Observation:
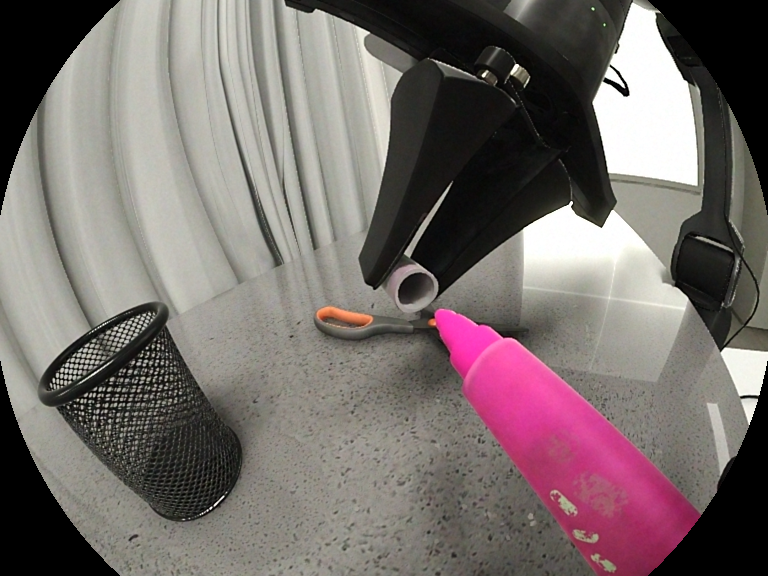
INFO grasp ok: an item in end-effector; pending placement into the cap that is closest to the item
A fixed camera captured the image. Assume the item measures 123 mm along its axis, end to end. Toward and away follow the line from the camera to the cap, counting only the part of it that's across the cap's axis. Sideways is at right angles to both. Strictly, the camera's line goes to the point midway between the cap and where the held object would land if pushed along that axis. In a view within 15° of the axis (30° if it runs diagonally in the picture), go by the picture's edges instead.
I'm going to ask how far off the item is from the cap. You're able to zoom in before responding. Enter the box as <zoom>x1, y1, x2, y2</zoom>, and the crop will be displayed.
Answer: <zoom>350, 240, 500, 390</zoom>
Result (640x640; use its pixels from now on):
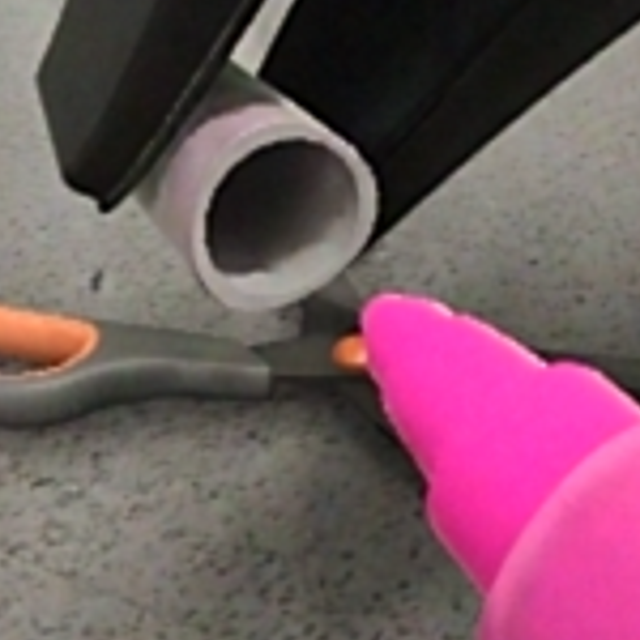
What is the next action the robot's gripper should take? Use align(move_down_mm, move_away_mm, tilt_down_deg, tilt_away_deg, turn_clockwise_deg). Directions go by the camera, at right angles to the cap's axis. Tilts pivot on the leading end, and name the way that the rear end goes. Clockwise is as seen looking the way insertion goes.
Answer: align(0.0, 0.4, -1, 0, 0)
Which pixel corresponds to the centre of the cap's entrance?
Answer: x=283, y=218
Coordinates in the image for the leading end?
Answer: x=376, y=309
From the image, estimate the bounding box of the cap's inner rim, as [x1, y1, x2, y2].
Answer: [203, 137, 359, 295]
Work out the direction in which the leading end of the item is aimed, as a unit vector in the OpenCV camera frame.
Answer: [-0.29, -0.38, 0.88]
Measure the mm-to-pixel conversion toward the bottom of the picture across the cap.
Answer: 13.7
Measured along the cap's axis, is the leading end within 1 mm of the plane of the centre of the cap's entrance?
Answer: no
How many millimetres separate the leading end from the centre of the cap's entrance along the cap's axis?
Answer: 15.1 mm
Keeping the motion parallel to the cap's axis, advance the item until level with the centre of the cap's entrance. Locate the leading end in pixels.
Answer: x=280, y=216
